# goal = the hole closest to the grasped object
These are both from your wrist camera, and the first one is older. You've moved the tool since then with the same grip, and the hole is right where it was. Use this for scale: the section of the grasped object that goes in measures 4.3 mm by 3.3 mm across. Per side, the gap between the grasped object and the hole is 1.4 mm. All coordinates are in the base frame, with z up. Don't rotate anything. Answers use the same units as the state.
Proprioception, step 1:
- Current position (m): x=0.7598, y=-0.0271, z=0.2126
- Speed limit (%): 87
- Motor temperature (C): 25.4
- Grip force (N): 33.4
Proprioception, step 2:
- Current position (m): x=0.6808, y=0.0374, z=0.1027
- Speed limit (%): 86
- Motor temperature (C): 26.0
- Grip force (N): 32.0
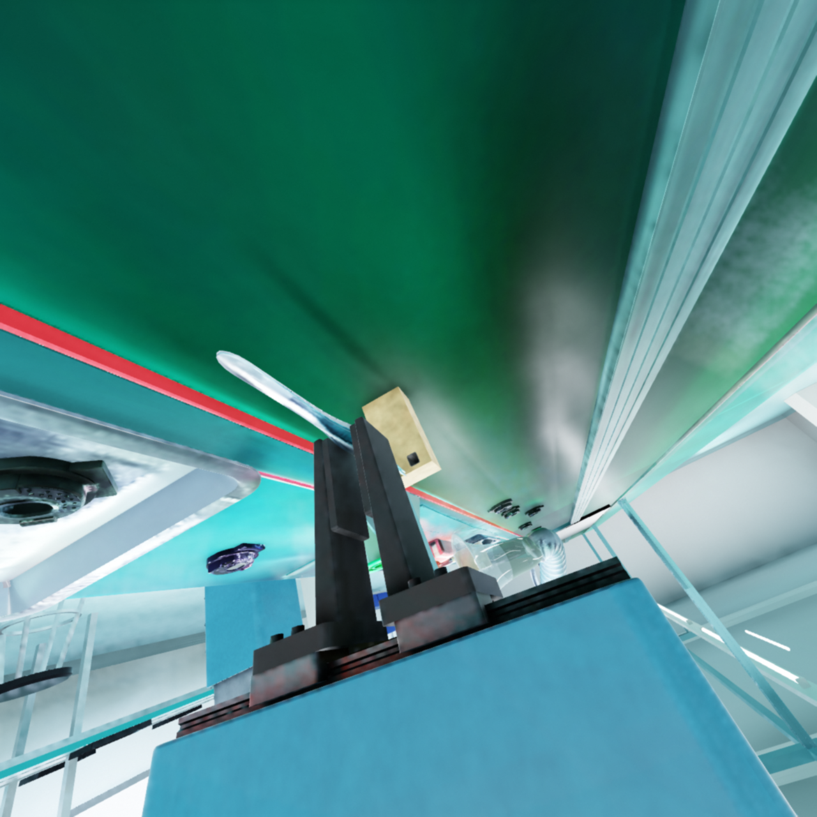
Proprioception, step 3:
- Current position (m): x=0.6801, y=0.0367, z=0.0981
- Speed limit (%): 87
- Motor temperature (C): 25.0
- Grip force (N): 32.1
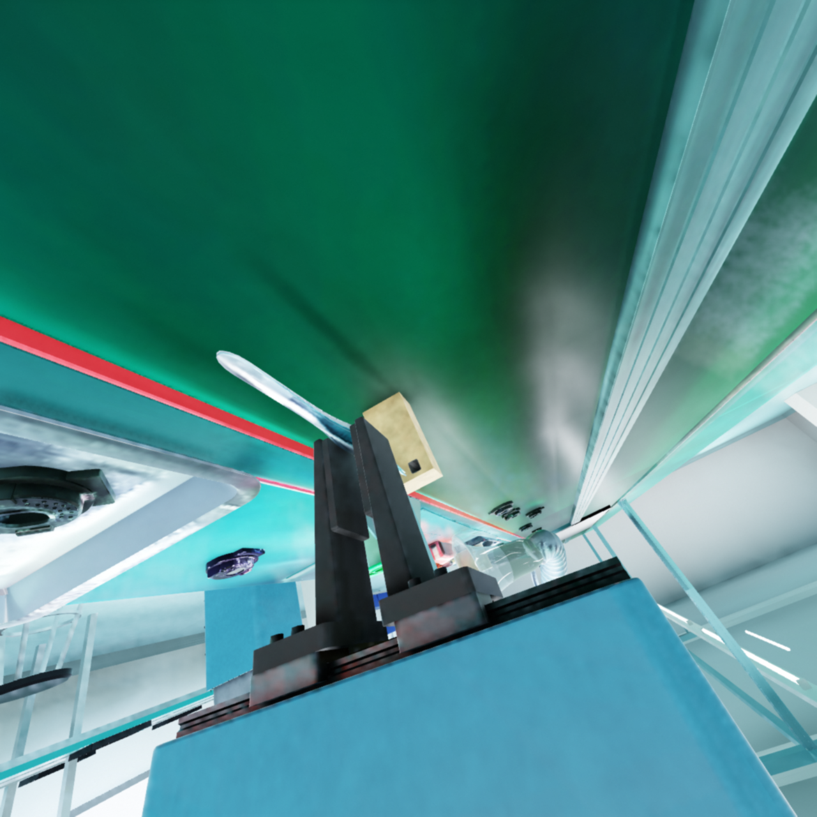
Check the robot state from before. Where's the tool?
x=0.6801, y=0.0367, z=0.0981
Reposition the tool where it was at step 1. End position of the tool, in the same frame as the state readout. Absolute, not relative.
x=0.7598, y=-0.0271, z=0.2126
